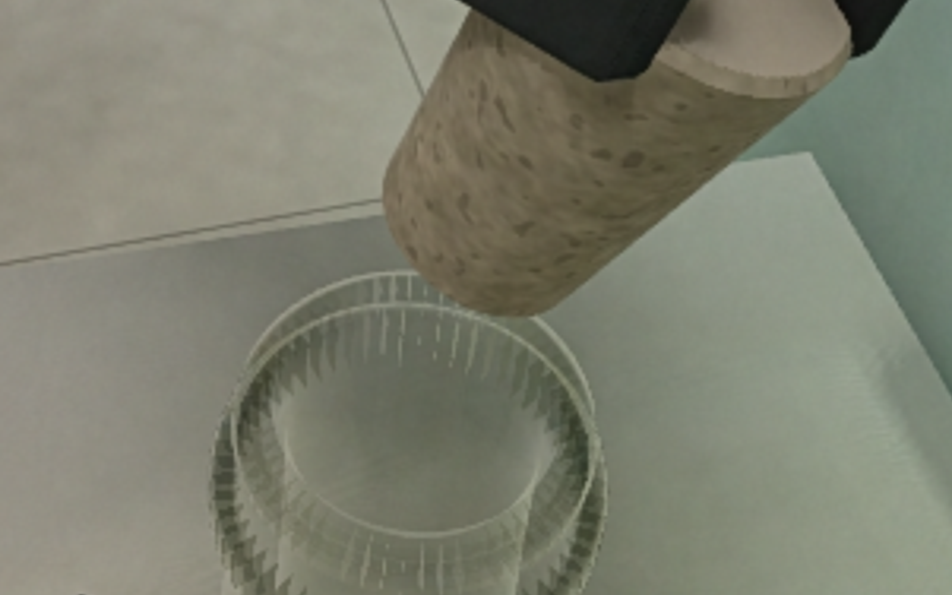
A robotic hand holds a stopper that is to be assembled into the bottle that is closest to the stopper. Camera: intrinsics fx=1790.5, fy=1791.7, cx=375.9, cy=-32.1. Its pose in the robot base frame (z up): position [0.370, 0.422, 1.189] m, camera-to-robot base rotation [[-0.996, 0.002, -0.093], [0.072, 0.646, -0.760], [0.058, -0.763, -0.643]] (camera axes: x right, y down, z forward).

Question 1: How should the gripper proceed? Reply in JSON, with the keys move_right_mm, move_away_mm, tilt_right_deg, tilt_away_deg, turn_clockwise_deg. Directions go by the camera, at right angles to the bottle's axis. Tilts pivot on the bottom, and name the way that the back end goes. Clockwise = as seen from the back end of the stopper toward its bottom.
{"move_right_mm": -2.9, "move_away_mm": -8.0, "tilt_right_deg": -21, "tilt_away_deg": 3, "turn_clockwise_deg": 0}
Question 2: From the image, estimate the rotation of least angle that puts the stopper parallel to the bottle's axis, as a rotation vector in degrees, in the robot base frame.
[7, 20, 0]
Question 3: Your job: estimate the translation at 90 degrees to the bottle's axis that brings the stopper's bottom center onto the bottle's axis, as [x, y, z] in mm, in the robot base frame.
[4.5, 7.3, 0.0]
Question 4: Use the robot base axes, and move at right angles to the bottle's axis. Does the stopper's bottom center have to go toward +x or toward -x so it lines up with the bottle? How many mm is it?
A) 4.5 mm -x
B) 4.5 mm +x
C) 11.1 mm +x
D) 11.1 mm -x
B
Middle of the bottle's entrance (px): (417, 402)
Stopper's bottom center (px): (478, 226)
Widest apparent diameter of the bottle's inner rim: 289 px
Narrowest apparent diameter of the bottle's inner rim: 236 px
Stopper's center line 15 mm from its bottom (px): (571, 111)
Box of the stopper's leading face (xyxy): [376, 134, 576, 325]
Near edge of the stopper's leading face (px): (465, 316)
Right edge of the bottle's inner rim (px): (561, 423)
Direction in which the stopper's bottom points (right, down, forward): [-0.40, 0.63, 0.66]
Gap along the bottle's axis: 11.8 mm
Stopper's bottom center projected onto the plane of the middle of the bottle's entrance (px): (464, 325)
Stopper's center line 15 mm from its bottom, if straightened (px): (498, 83)
